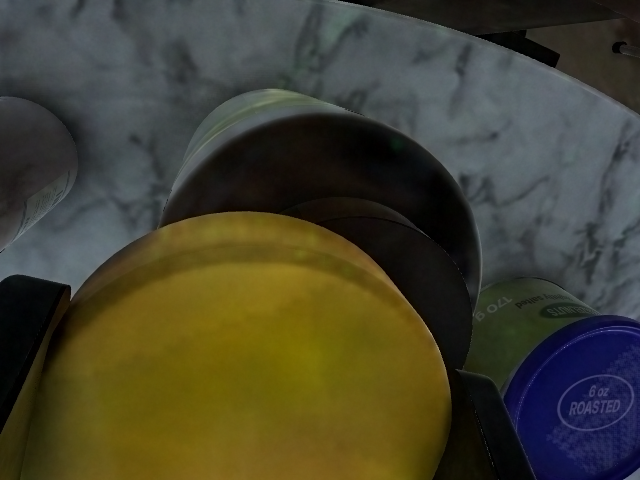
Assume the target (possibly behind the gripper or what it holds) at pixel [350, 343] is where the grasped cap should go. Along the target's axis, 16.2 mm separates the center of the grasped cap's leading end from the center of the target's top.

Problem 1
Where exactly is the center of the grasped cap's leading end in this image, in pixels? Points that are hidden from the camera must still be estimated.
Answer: (242, 387)

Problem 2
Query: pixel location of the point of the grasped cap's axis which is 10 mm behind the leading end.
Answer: (246, 429)

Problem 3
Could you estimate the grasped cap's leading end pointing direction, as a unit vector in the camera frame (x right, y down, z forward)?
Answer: [-0.18, -0.31, 0.93]

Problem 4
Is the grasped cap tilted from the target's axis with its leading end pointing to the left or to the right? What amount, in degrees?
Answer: 0°

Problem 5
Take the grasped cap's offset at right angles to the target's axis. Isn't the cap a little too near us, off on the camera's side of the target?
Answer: Yes

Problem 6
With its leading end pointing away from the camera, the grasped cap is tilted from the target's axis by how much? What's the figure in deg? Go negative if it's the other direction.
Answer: -1

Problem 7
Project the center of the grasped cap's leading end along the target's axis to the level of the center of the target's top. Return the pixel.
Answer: (239, 336)

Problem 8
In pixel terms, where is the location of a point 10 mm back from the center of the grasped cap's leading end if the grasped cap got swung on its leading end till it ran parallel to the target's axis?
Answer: (245, 429)
